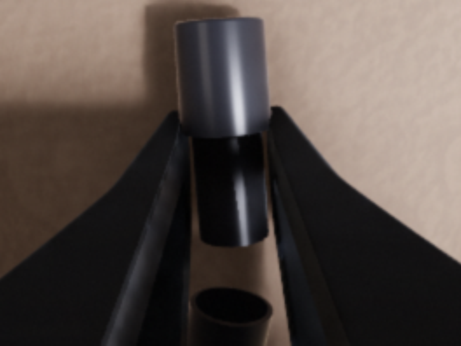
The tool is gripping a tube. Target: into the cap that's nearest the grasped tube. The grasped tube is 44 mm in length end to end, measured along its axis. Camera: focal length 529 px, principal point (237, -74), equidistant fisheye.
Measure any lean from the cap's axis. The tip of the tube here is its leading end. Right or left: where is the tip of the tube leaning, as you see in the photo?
right

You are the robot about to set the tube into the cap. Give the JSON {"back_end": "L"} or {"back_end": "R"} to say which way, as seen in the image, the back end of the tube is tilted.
{"back_end": "L"}

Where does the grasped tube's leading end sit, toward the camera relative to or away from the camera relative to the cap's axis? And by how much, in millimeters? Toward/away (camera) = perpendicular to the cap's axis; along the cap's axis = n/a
Toward, 2.7 mm

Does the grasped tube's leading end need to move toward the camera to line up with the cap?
No
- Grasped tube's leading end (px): (234, 235)
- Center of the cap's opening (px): (231, 304)
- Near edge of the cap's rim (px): (228, 322)
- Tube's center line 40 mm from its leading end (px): (220, 38)
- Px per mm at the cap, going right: 4.8
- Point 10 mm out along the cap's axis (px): (238, 265)
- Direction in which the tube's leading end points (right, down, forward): [0.07, 0.97, -0.22]
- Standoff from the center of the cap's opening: 18.1 mm
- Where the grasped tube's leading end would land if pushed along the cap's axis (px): (221, 309)
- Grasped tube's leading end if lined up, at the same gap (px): (244, 231)
